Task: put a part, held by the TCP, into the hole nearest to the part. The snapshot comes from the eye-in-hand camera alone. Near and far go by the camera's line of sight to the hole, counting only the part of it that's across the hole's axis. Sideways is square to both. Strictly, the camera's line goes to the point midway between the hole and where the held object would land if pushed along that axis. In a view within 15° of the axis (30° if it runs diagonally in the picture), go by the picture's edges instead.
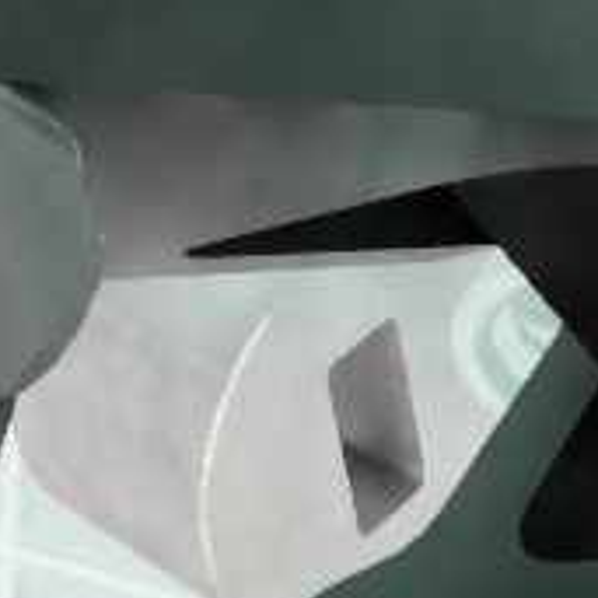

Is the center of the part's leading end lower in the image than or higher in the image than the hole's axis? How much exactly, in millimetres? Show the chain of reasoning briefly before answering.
Leading end at x=476, y=350, hole at x=378, y=428
Gap along the axis ≈ 12.1 mm
Pushed straight in, it lands at x=382, y=310
Its miss has a component of 109.0 px up in the image
Scale that way ≈ 10.39 px/mm
Offset = 109.0 / 10.39 = 10.5 mm
Answer: 10.5 mm higher
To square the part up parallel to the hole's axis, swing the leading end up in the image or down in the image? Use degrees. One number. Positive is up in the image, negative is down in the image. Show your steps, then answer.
Leading end at x=476, y=350
10 mm back along its center line: x=562, y=336
If it were straight, that would be at x=561, y=386
The difference has a component of 45.7 px up in the image
At about 11.46 px/mm, that's 45.7 / 11.46 = 4.0 mm
Its back end leans asin(4.0 / 10) = 24° that way, so its leading end points down in the image
Answer: 24
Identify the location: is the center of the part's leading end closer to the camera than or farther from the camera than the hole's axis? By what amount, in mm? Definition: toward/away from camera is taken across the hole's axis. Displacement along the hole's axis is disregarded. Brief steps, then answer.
Leading end at x=476, y=350, hole at x=378, y=428
Gap along the axis ≈ 12.1 mm
Pushed straight in, it lands at x=382, y=310
Its miss has a component of 44.5 px closer to the camera
Scale that way ≈ 6.33 px/mm
Offset = 44.5 / 6.33 = 7.0 mm
Answer: 7.0 mm closer
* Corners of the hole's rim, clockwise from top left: x=323, y=367, x=396, y=313, x=427, y=484, x=361, y=542
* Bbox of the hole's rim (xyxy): [323, 313, 427, 542]
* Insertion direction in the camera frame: [-0.75, -0.20, 0.63]
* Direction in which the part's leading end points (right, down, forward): [-0.75, 0.24, 0.61]
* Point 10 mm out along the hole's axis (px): x=453, y=465
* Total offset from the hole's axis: 12.6 mm
